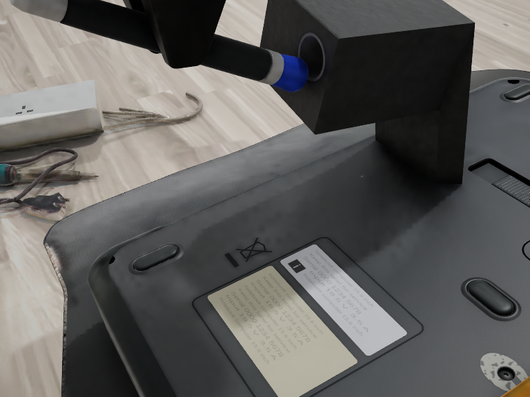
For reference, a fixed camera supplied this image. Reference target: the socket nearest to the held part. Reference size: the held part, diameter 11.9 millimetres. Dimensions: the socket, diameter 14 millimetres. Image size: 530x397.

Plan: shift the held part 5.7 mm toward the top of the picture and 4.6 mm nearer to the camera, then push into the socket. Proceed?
No. Swing the held part's back end 18.6° toward the bottom of the picture and 9.7° further from the camera, pivoting on its leading end. Then make that move, and guide it straight in.
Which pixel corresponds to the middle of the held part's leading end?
[299, 76]
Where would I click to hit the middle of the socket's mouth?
[311, 57]
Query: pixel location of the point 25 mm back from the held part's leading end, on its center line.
[240, 59]
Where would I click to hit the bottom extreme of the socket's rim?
[313, 78]
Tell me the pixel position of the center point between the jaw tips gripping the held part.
[170, 57]
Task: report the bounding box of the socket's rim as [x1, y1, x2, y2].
[299, 35, 323, 78]
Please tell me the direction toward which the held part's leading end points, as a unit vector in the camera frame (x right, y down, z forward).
[0.77, 0.10, 0.63]
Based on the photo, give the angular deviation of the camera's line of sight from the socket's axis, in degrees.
56.6
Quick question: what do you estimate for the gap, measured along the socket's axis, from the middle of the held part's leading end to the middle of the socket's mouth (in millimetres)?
2.7
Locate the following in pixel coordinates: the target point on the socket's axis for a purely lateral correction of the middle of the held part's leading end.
[304, 58]
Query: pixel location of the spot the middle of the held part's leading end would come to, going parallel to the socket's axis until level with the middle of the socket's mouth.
[305, 75]
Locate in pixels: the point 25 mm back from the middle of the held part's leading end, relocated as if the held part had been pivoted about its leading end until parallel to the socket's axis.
[234, 85]
